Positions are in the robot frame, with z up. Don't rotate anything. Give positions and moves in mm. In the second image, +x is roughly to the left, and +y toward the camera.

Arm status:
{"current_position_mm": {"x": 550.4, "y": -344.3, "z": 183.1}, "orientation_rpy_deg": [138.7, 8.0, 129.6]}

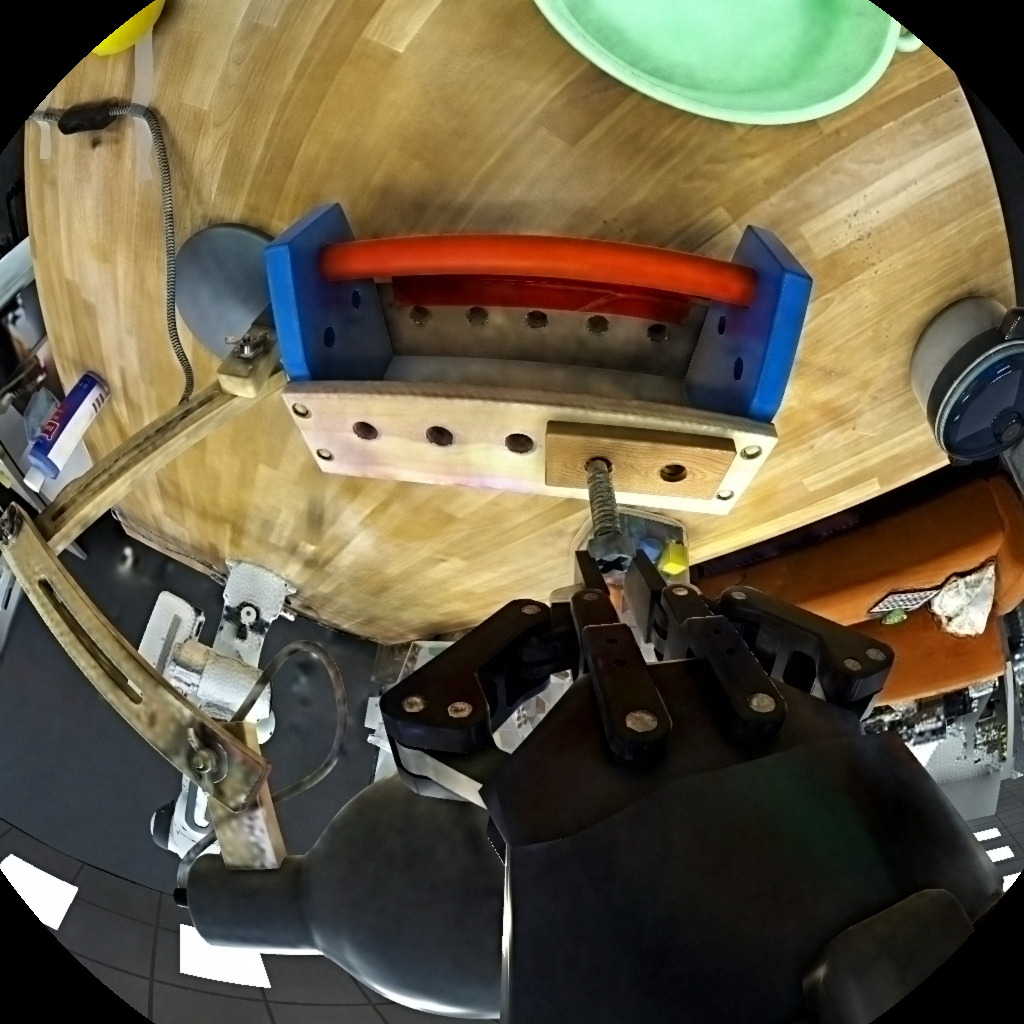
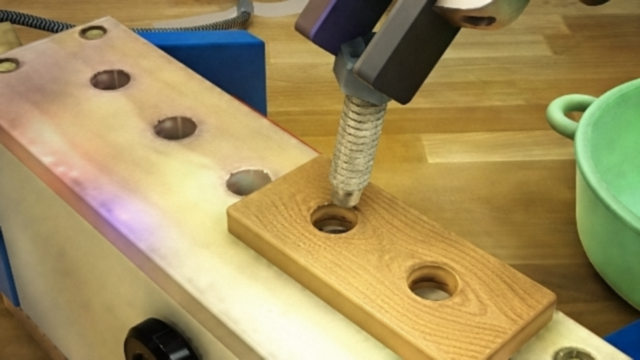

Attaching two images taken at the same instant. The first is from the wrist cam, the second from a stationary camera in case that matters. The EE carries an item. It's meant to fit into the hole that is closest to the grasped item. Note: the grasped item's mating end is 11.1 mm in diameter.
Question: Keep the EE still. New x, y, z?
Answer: {"x": 550.4, "y": -344.3, "z": 183.1}
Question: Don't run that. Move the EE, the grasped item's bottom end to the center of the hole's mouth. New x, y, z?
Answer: {"x": 553.6, "y": -340.0, "z": 179.8}
